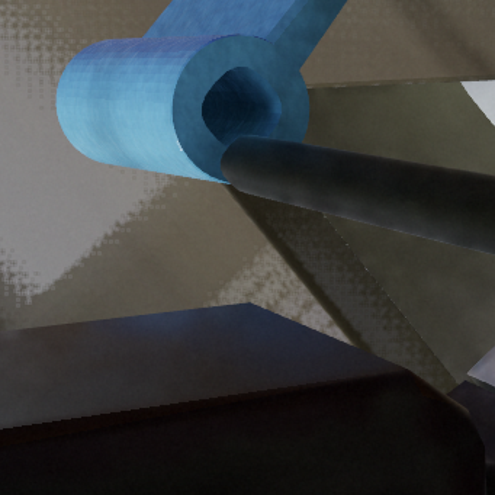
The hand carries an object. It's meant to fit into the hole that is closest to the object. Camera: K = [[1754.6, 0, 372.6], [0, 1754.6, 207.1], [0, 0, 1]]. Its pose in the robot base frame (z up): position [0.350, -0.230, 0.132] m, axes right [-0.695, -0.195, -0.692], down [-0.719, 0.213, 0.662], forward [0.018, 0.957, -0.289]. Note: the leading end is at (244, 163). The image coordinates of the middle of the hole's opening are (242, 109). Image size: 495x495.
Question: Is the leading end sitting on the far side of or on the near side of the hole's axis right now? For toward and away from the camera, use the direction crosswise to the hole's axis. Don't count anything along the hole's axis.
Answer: near side
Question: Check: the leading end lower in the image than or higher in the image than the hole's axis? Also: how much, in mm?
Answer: lower, 7.9 mm
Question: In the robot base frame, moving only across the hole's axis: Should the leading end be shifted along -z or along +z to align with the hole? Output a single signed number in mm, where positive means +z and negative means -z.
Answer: -7.2
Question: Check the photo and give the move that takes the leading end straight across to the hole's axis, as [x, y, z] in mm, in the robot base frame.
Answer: [3.6, -1.5, -7.2]
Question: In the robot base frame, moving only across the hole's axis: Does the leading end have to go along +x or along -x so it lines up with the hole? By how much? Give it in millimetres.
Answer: +x, 3.6 mm
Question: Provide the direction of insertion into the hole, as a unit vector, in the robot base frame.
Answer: [0.38, 0.93, 0.00]
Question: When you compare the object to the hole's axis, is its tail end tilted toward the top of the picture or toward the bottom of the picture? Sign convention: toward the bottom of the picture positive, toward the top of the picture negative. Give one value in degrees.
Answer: 1
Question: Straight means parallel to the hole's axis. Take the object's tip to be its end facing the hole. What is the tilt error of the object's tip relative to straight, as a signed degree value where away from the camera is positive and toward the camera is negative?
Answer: +3°
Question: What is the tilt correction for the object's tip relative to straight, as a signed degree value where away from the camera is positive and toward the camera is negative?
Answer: -3°
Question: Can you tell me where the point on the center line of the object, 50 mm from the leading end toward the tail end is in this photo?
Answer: (377, 190)
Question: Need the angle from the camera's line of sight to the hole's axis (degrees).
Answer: 22°
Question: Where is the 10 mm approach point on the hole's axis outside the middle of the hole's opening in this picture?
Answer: (267, 111)
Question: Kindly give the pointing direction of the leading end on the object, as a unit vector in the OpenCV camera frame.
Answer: [-0.39, -0.09, 0.92]
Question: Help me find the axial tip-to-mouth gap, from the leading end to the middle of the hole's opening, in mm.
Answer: 8.7 mm
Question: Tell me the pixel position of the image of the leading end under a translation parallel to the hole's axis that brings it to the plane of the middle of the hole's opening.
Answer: (223, 160)
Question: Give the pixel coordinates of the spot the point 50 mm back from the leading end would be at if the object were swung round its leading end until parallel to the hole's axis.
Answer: (400, 184)
